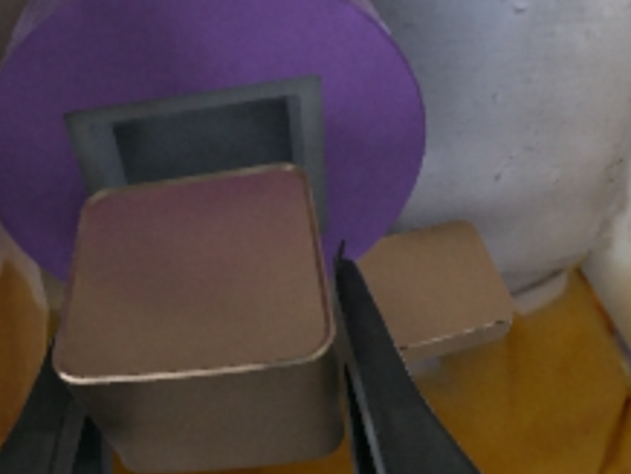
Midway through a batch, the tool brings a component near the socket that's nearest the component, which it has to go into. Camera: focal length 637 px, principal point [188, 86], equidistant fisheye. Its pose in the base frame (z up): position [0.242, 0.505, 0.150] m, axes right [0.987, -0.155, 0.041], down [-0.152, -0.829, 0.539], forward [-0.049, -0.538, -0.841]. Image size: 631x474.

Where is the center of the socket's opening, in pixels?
[206, 180]

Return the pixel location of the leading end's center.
[210, 238]

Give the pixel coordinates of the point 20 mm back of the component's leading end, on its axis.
[211, 311]

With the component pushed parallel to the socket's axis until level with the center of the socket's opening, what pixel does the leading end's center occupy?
[206, 192]

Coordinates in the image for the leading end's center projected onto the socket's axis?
[210, 226]

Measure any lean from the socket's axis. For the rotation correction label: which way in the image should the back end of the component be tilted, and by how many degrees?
Right, 4°

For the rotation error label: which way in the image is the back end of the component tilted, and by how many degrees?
Left, 4°

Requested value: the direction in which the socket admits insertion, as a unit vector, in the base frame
[0.00, 0.00, -1.00]

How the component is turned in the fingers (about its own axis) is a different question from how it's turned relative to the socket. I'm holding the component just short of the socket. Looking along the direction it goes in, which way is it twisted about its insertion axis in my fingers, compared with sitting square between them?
Counterclockwise

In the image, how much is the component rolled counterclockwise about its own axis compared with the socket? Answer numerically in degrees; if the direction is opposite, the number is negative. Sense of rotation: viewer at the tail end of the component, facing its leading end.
3

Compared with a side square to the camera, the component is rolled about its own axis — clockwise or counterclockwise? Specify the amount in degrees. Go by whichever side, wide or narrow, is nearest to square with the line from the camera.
11° counterclockwise

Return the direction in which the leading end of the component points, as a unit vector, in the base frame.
[0.07, 0.01, -1.00]

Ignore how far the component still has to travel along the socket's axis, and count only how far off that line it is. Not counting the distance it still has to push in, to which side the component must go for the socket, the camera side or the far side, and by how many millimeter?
To the camera side, 4 mm.
